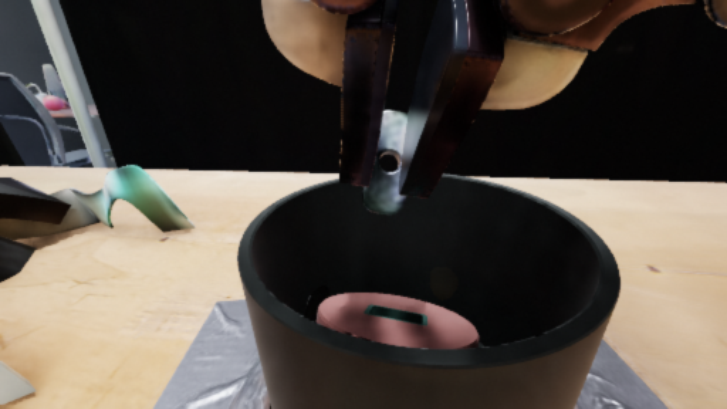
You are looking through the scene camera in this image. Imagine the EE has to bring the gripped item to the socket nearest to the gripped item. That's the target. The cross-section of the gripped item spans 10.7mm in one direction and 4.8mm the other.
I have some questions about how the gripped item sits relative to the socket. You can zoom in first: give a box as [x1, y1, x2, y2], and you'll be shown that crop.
[170, 70, 490, 390]
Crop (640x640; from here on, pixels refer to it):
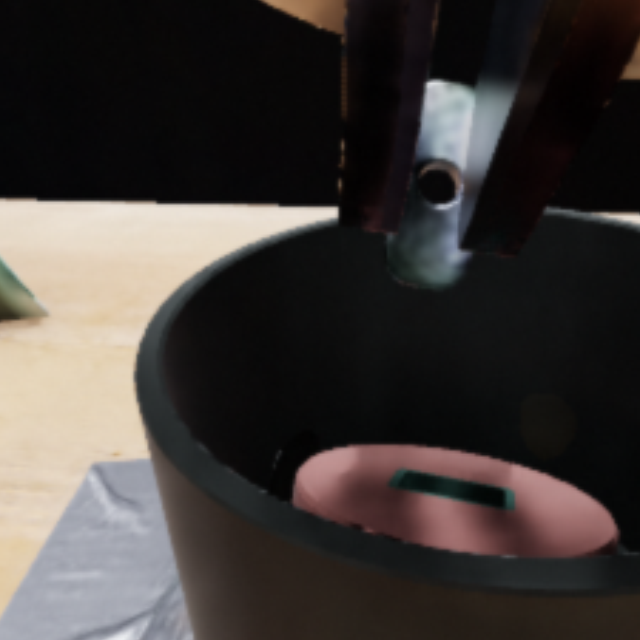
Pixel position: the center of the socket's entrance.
(452, 488)
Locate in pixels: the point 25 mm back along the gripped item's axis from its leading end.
(450, 94)
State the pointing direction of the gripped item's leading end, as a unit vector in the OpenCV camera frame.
[-0.14, 0.99, -0.06]
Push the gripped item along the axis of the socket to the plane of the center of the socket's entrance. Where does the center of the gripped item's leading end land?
(396, 497)
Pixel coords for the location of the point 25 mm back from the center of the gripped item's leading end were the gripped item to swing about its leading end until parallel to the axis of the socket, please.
(447, 92)
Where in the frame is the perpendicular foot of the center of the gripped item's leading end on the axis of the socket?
(476, 295)
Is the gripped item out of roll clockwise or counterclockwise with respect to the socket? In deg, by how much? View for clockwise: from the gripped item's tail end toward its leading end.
counterclockwise, 12 degrees
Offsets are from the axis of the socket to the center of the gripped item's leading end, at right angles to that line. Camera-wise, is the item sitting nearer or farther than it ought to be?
nearer
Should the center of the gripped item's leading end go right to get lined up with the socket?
yes
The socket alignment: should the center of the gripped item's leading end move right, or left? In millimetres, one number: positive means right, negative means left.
7.0
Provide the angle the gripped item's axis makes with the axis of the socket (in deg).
2 degrees
